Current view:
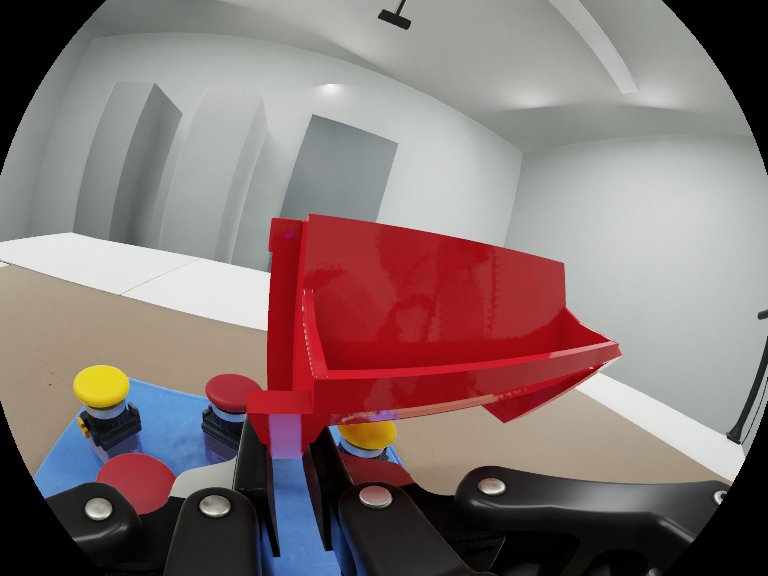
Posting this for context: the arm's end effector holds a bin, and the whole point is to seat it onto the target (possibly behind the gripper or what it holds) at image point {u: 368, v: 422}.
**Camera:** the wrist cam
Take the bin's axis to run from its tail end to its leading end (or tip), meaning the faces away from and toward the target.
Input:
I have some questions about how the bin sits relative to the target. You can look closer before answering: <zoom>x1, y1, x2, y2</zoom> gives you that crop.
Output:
<zoom>160, 176, 560, 576</zoom>
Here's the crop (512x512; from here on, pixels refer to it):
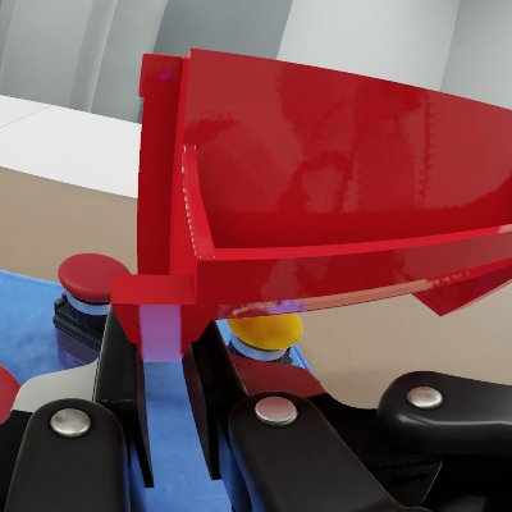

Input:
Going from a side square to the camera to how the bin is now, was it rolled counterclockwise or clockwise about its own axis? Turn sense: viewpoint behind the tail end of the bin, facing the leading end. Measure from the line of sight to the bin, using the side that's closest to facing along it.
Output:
Counterclockwise

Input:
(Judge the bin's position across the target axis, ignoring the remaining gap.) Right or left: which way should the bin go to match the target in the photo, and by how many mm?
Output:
Right, 10.3 mm

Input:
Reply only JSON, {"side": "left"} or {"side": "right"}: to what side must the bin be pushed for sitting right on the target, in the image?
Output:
{"side": "right"}
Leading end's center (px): (265, 247)
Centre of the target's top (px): (266, 315)
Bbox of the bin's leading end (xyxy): [140, 195, 462, 365]
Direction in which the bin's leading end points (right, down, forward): [-0.13, 0.98, 0.13]
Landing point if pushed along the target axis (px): (247, 310)
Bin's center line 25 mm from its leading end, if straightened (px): (279, 197)
